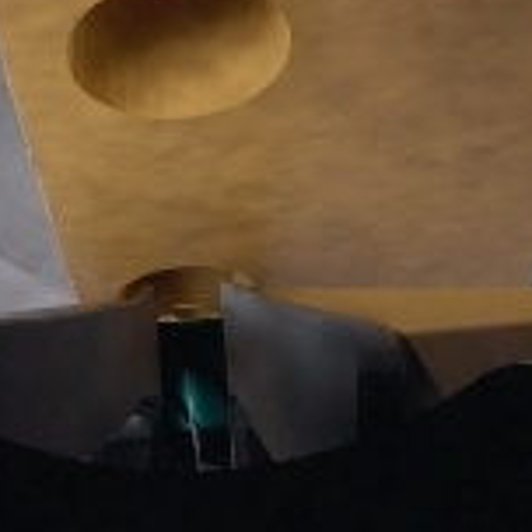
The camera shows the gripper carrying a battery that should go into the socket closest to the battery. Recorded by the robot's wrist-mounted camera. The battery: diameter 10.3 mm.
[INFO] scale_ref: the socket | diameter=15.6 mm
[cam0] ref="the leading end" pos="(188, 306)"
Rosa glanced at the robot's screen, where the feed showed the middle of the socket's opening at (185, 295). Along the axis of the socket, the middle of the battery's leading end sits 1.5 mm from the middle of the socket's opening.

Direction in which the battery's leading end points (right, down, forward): [-0.07, -1.00, 0.02]
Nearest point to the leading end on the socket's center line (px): (186, 308)
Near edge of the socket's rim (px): (182, 266)
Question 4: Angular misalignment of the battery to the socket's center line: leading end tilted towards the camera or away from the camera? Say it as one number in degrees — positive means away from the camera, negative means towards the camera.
-27
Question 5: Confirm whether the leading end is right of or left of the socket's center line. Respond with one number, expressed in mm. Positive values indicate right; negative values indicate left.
0.2
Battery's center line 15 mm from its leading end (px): (198, 436)
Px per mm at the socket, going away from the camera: 3.5
